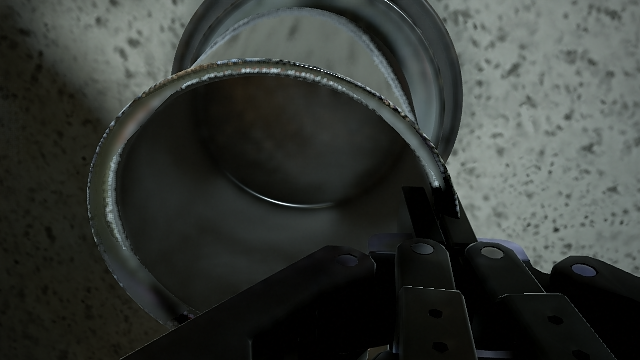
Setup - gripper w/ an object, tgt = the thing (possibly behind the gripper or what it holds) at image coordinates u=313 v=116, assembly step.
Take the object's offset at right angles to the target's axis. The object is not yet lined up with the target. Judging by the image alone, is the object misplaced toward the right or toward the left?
Toward the left

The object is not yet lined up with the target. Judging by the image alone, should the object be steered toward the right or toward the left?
Toward the right

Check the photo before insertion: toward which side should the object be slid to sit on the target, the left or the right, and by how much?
The right, 4.5 mm

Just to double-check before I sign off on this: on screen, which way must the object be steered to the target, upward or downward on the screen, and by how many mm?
Downward, 2.1 mm

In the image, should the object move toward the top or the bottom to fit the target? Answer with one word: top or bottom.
bottom

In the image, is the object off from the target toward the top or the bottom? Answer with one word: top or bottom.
top

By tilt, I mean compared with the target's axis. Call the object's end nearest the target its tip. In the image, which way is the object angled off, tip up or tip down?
Tip up

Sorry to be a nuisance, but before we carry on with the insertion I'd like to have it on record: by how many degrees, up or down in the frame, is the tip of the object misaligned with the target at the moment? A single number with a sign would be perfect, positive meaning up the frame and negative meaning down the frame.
+10.4°

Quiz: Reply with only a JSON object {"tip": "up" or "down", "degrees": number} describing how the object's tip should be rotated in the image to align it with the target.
{"tip": "down", "degrees": 10.4}

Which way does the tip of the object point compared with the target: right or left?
Right
